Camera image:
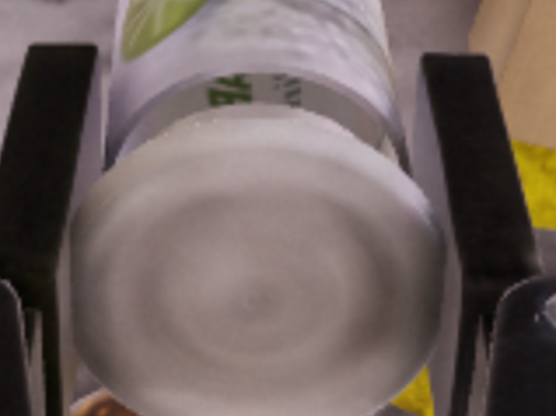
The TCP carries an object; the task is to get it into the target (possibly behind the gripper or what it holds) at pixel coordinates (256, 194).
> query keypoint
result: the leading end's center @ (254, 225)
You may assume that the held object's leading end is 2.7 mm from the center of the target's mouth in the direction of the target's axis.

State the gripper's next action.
Move the object 1.5 mm to the near side. Then slide it straight in.
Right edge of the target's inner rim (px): (403, 189)
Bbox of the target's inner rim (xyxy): [110, 72, 401, 307]
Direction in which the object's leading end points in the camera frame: [0.00, -0.45, 0.89]
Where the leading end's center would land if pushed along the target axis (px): (254, 207)
